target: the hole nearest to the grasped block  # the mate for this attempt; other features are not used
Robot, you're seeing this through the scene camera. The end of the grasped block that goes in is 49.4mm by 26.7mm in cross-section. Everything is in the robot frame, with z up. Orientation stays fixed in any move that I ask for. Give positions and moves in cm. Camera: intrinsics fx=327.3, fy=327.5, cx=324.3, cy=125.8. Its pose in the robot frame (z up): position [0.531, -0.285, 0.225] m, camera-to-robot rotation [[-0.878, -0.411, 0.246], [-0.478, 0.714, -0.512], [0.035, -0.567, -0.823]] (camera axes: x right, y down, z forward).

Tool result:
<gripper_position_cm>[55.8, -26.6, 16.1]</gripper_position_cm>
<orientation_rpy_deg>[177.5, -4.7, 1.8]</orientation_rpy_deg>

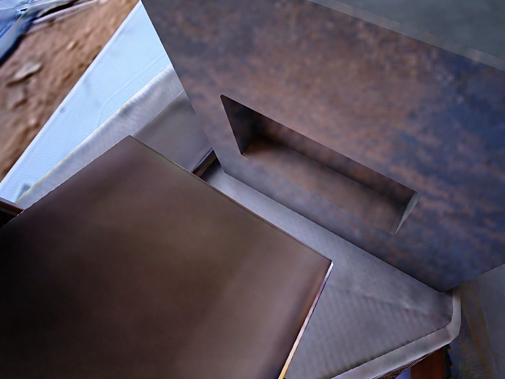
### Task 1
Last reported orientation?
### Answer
[177.5, -4.7, 1.8]
